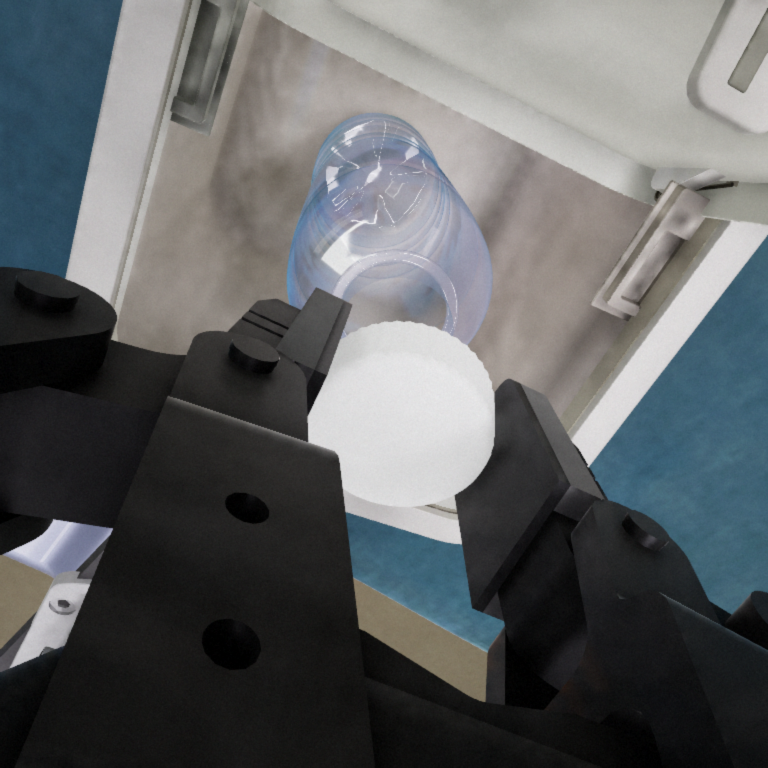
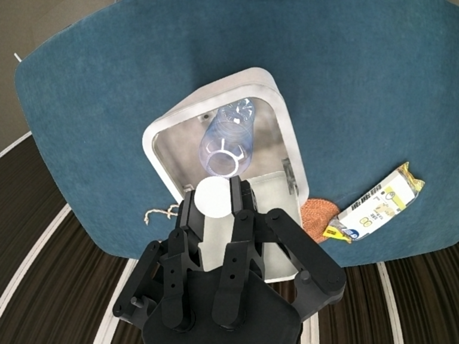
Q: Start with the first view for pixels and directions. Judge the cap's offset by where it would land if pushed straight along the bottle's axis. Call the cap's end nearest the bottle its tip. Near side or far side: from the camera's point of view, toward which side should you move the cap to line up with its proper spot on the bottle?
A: Far side
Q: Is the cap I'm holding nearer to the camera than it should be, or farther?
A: It's nearer than it should be.
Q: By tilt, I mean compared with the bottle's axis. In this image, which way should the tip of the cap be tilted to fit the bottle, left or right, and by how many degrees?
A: Left, 9 degrees
